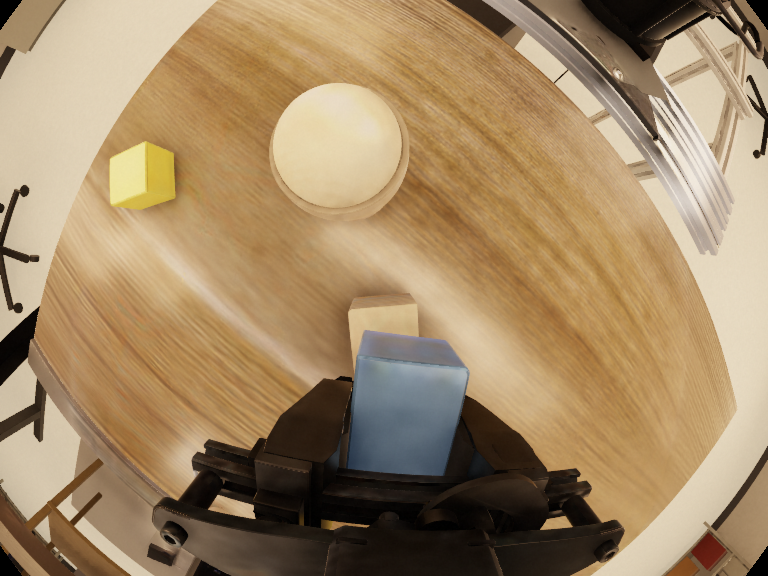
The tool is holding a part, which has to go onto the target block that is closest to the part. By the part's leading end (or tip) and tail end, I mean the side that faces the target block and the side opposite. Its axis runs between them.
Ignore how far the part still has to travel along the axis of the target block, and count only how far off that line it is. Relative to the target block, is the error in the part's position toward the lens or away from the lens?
Away from the lens
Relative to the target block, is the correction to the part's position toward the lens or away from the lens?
Toward the lens
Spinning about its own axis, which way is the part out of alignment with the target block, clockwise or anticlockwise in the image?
It's out clockwise.
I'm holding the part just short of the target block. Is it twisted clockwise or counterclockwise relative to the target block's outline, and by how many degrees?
Clockwise, 11 degrees.
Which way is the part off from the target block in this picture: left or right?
right
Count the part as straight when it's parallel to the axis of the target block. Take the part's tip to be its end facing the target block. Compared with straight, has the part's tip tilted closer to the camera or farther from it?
Farther from the camera.
